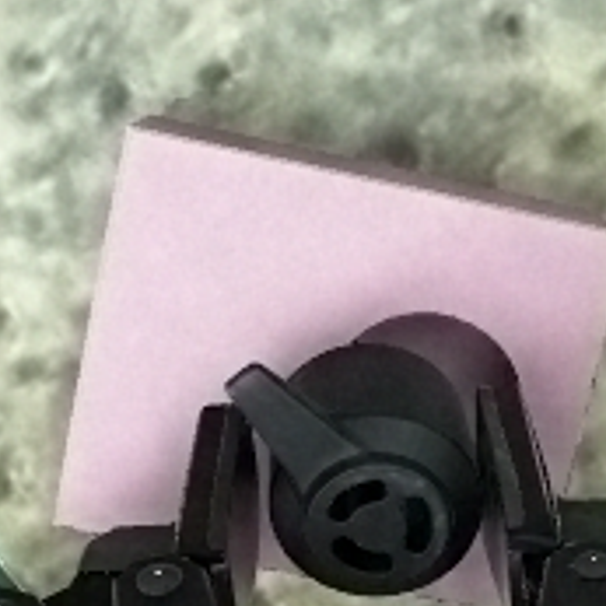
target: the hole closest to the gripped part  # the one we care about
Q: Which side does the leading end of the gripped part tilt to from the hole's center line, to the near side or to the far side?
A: Near side

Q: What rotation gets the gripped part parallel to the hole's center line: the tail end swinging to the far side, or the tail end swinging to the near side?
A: Near side
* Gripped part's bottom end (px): (368, 431)
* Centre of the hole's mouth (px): (424, 406)
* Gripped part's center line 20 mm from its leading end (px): (376, 489)
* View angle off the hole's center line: 16°
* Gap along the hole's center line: 5.7 mm
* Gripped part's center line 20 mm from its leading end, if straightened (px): (376, 469)
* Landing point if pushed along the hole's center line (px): (366, 421)
